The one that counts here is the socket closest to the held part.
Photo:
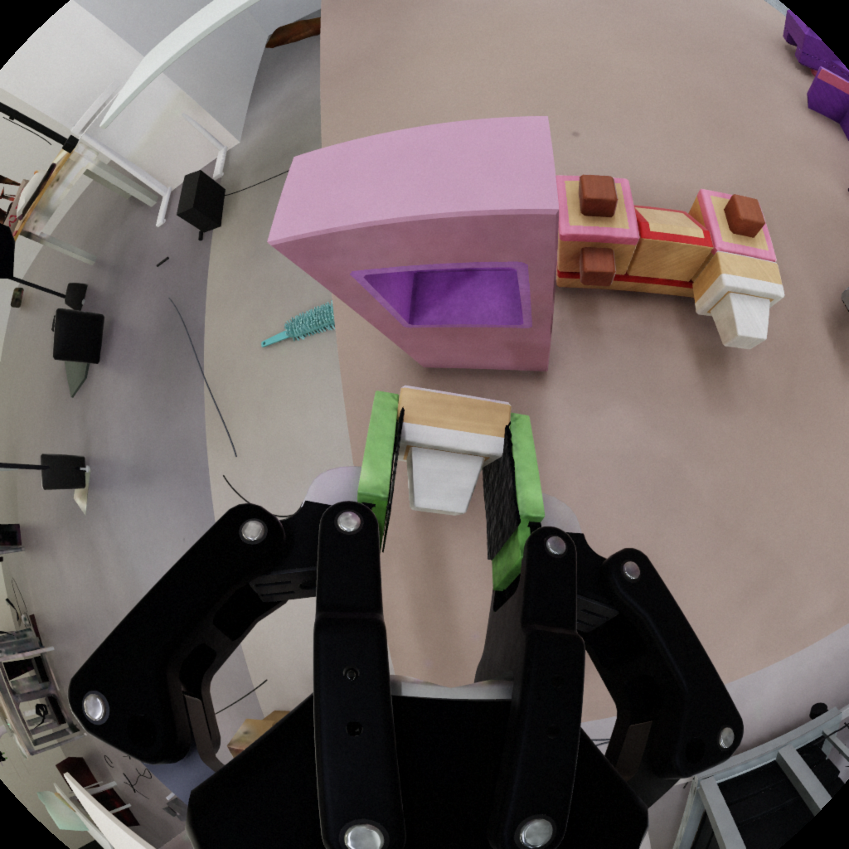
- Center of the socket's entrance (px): (452, 301)
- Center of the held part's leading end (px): (449, 409)
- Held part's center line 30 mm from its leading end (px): (437, 505)
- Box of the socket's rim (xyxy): [361, 267, 523, 325]
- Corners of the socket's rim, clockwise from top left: (361, 275), (516, 267), (523, 325), (409, 325)
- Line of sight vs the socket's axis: 67°
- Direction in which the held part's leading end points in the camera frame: [0.13, -0.95, 0.27]
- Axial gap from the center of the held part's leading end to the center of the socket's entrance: 27.2 mm
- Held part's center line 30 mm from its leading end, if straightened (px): (440, 505)
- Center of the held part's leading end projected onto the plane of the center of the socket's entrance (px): (455, 327)
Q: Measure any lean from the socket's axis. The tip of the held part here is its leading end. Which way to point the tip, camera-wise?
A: Toward the camera.
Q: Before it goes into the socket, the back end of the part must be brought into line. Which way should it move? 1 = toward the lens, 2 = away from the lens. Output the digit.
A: 2
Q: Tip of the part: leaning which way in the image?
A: Right
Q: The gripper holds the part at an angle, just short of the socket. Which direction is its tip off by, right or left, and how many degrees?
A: Right, 2 degrees
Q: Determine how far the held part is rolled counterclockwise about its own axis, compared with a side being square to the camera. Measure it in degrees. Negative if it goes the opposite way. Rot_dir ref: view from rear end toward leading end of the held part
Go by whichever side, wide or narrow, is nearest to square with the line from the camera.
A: -7
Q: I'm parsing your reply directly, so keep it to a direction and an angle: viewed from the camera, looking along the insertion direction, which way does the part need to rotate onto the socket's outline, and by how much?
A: counterclockwise 21°
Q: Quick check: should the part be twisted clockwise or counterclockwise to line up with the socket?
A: counterclockwise
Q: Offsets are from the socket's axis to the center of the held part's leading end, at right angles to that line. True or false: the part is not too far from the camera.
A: False
